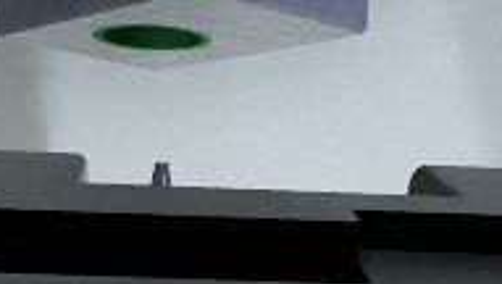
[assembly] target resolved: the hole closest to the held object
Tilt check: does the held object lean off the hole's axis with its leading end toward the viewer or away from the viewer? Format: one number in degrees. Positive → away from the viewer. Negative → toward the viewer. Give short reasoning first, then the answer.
If it were straight, the held object would be seen about 82° from end-on
It's seen about 86° from end-on
Its back end leans 86 - 82 = 4° away from the viewer, so its leading end points toward the viewer
So: -4
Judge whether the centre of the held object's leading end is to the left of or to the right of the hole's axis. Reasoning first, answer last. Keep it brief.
Leading end at (161, 162), hole at (151, 38)
Gap along the axis ≈ 13.6 mm
Pushed straight in, it lands at (167, 35)
Its miss has a component of 15.1 px to the right
Scale that way ≈ 9.38 px/mm
Offset = 15.1 / 9.38 = 1.6 mm
So: Right
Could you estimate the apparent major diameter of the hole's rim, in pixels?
101 px
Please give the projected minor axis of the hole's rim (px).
22 px
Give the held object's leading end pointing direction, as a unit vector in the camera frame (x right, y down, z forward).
[0.03, -1.00, -0.07]
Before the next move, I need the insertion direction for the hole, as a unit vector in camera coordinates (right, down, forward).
[0.04, -1.00, -0.01]
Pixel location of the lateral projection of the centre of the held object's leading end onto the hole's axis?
(146, 164)
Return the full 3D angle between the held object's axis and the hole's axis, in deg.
4 degrees
